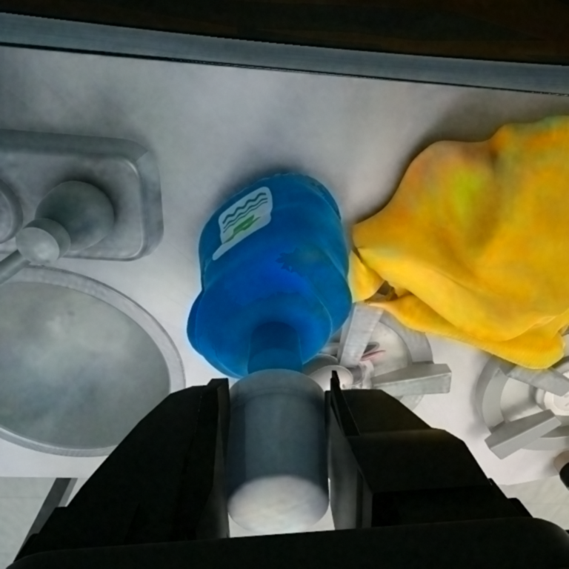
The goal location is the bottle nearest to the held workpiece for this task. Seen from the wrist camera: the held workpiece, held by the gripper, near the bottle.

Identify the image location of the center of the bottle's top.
[275, 369]

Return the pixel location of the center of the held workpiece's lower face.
[275, 407]

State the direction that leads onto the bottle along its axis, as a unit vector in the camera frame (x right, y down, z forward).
[-0.04, -0.49, 0.87]

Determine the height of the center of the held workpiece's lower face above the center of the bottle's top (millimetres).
16 mm

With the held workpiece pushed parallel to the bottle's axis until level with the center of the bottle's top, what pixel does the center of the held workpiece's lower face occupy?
[274, 362]

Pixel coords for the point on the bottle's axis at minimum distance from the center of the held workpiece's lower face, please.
[276, 415]

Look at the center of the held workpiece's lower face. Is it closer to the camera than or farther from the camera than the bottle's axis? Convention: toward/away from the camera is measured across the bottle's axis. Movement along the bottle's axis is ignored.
Closer

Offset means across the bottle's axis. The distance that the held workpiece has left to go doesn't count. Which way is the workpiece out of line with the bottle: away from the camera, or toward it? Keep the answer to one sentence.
It is out of line toward the camera.
